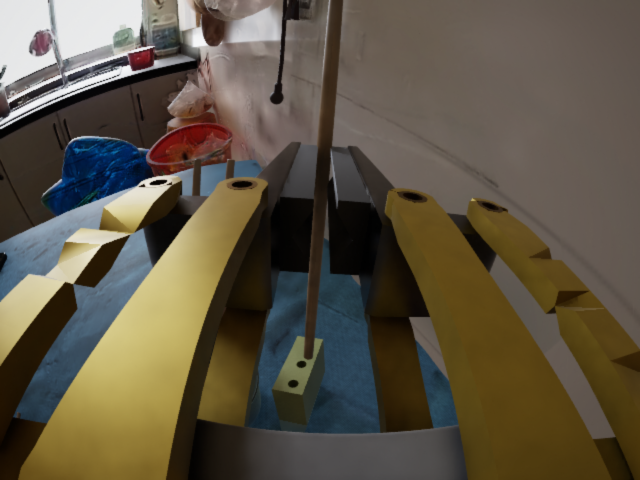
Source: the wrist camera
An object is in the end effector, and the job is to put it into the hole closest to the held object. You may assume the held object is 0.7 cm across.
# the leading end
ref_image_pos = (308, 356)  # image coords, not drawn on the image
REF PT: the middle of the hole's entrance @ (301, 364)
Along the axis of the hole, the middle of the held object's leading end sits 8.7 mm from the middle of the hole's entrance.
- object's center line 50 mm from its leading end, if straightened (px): (302, 299)
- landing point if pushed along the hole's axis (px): (309, 364)
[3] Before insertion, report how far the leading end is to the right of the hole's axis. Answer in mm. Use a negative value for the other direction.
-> +5.6
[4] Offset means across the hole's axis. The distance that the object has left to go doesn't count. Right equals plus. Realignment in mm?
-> -5.6 mm
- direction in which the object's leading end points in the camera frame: [-0.07, 0.84, 0.53]
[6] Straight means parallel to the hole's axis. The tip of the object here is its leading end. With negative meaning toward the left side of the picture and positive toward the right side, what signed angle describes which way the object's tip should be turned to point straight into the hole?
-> +5°
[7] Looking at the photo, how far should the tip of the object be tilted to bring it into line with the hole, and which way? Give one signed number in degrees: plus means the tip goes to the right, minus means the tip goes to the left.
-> 5°
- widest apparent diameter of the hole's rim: 10 px
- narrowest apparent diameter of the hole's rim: 7 px
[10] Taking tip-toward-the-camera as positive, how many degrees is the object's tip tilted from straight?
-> -12 degrees
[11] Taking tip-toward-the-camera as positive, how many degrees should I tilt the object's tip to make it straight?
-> 12 degrees
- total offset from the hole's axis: 5.7 mm
